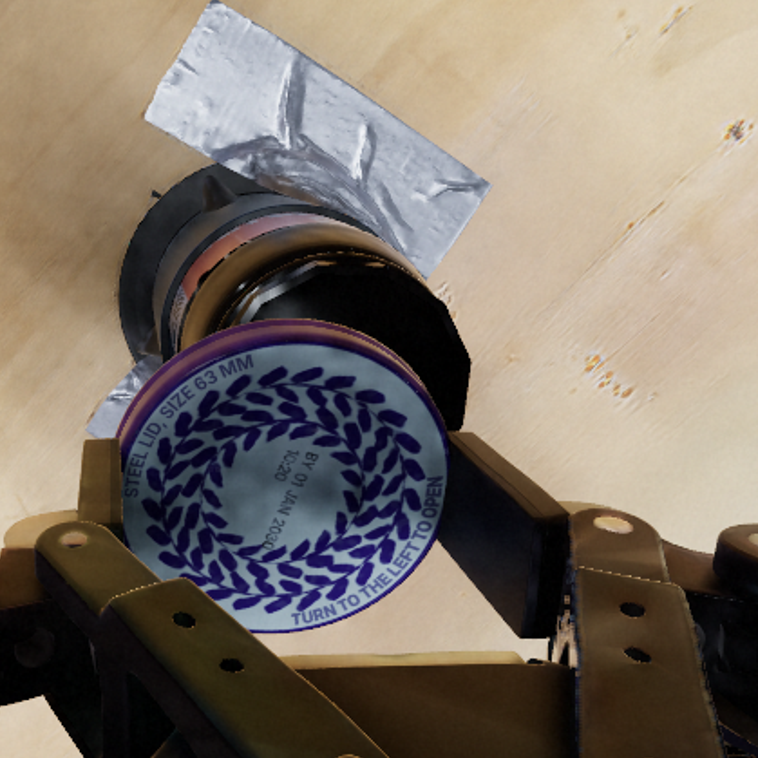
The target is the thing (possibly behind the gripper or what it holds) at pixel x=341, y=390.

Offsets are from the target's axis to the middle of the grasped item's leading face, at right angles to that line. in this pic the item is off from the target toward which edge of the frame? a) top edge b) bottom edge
b
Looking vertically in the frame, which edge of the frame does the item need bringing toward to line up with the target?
The top edge
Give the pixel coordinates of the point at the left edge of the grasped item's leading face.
[107, 477]
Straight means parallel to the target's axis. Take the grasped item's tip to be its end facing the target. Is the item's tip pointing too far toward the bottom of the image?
No
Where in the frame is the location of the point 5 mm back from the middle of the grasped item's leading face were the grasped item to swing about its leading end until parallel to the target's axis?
[279, 486]
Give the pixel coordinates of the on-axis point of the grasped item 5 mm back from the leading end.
[280, 488]
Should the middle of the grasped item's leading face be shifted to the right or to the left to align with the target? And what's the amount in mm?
Right, 19.6 mm
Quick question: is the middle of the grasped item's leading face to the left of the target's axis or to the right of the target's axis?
Left
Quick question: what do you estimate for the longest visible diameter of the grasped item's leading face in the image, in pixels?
339 px
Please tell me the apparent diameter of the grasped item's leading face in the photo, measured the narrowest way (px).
291 px
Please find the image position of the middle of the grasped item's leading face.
[275, 476]
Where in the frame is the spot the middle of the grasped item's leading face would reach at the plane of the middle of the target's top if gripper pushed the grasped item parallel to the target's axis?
[254, 429]
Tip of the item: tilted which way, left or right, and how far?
2° to the left
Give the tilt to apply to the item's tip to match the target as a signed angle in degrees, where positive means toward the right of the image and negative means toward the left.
+2°
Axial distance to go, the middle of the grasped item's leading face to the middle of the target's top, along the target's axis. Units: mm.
29.1 mm
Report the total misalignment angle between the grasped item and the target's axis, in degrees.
7°
